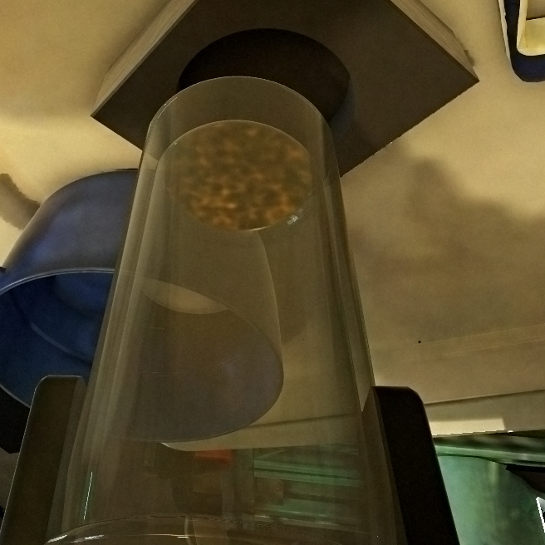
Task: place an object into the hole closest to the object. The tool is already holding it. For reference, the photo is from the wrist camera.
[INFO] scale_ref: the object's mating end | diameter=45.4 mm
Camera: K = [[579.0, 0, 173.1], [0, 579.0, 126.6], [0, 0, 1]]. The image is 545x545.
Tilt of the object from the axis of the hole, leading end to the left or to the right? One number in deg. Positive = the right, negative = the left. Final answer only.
0
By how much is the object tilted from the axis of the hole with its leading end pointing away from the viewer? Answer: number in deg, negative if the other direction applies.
0
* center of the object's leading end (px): (237, 150)
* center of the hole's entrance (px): (262, 107)
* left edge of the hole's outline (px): (174, 106)
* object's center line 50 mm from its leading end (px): (231, 332)
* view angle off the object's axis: 40°
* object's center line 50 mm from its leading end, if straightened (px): (229, 331)
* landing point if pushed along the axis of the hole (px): (239, 109)
